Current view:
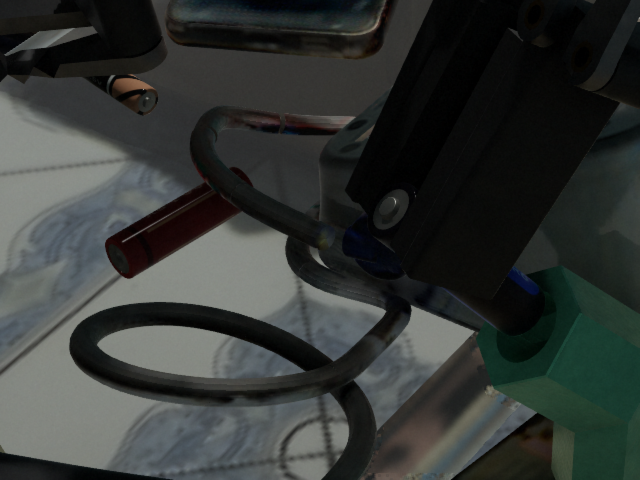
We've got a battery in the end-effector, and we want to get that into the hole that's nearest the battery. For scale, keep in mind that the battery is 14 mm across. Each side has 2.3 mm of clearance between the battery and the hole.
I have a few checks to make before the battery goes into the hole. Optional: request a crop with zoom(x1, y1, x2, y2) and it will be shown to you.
zoom(480, 230, 630, 380)
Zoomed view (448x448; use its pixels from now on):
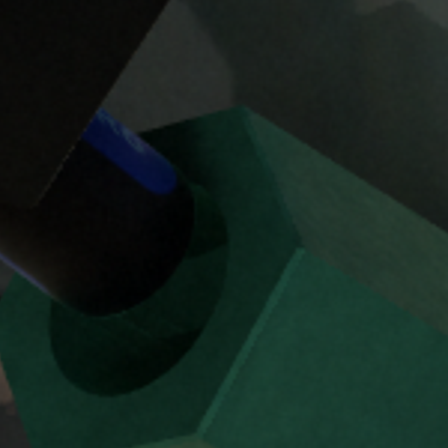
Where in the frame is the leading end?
(126, 241)
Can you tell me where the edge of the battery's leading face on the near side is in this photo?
(180, 273)
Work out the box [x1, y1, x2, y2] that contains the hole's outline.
[49, 178, 228, 396]
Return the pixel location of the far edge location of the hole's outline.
(72, 247)
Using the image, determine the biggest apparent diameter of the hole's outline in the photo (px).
237 px
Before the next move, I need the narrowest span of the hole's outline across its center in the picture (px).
155 px
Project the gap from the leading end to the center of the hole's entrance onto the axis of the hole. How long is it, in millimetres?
3 mm
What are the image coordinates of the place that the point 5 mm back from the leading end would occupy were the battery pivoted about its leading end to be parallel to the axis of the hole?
(84, 216)
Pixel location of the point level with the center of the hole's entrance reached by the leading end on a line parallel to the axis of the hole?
(148, 254)
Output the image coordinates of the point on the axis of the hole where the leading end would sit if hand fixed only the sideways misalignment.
(116, 273)
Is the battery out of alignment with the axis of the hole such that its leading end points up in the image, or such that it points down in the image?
Down
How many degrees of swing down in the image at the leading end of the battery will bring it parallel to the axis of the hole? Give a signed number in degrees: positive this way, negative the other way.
-5
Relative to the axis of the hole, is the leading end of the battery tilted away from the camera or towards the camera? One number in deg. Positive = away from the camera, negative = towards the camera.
+3
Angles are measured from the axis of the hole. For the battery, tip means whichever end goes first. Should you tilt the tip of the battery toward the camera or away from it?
toward
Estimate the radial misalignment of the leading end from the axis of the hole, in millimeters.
3 mm
